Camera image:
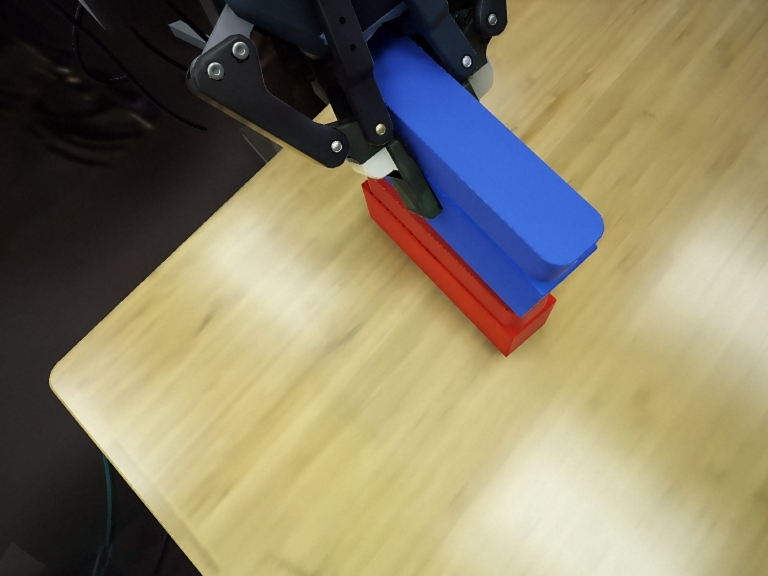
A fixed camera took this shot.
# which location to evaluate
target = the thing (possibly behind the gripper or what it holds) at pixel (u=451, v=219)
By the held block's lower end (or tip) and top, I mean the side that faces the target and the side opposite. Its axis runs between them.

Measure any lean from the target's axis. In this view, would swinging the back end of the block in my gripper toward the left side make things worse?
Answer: No
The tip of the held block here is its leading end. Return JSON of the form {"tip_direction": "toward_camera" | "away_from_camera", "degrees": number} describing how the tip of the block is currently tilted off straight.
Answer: {"tip_direction": "away_from_camera", "degrees": 6}
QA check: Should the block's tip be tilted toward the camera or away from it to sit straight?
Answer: The tip should be tilted 6° toward the camera.
